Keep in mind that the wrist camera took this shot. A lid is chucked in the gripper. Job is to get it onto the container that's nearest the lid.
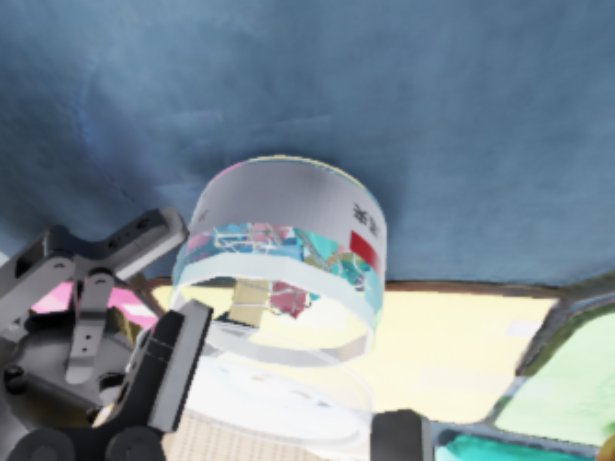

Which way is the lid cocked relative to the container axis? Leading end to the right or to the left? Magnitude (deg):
Right, 1°
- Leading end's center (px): (248, 379)
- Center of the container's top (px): (267, 330)
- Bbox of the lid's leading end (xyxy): [136, 319, 374, 420]
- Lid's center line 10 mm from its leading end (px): (243, 401)
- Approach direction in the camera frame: [0.23, -0.84, 0.50]
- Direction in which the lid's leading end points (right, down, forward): [0.26, -0.81, 0.52]
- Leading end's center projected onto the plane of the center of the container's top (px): (260, 327)
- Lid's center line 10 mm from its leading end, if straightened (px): (244, 401)
